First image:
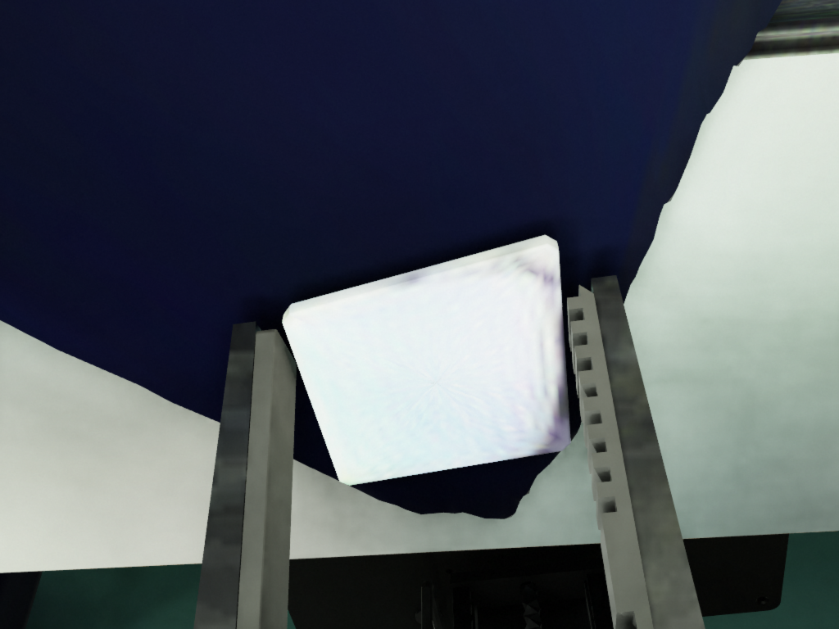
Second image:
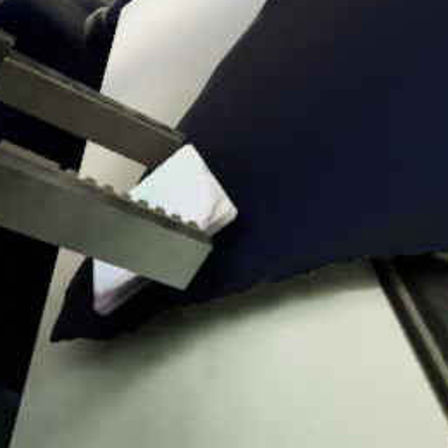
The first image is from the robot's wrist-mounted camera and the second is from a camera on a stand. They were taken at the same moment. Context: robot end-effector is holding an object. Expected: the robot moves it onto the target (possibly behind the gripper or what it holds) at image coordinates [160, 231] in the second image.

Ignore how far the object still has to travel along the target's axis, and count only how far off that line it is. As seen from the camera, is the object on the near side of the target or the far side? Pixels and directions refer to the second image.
near
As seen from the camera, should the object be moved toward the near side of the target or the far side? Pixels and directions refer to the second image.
far
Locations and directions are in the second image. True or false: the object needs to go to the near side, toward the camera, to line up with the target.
False
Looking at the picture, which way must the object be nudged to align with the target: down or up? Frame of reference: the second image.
Down
